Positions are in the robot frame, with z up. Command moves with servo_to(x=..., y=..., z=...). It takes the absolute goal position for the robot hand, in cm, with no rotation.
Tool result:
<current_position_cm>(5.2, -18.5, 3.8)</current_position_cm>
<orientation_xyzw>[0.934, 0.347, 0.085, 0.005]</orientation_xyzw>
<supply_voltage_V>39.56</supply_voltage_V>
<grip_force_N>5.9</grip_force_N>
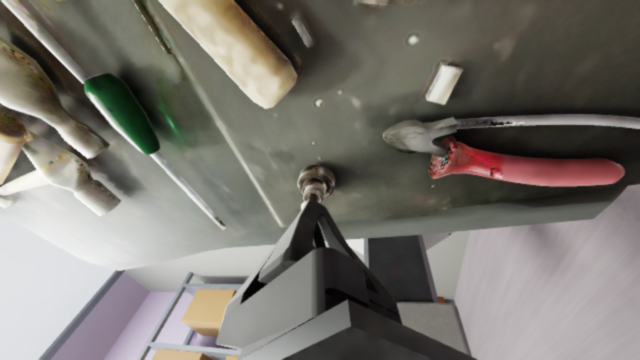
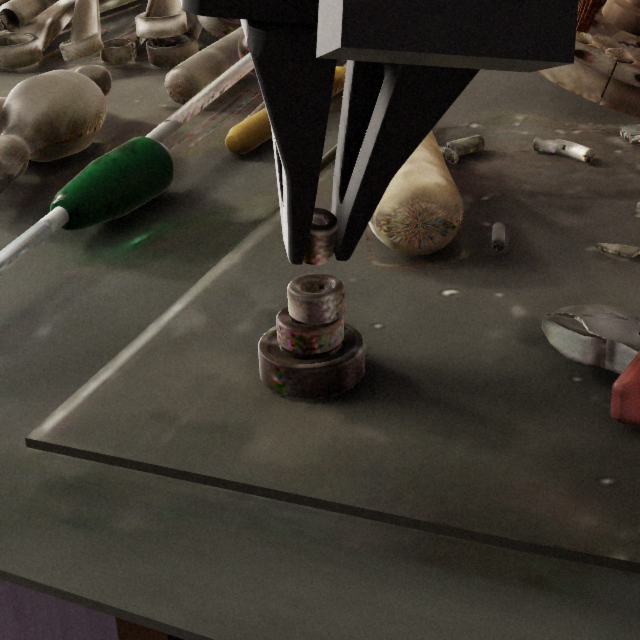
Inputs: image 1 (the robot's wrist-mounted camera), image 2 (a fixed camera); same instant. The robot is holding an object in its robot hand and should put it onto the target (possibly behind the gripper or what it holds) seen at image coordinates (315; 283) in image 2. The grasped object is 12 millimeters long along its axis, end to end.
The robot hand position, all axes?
(5.2, -18.5, 3.8)
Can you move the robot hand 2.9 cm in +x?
servo_to(x=8.1, y=-18.5, z=3.8)
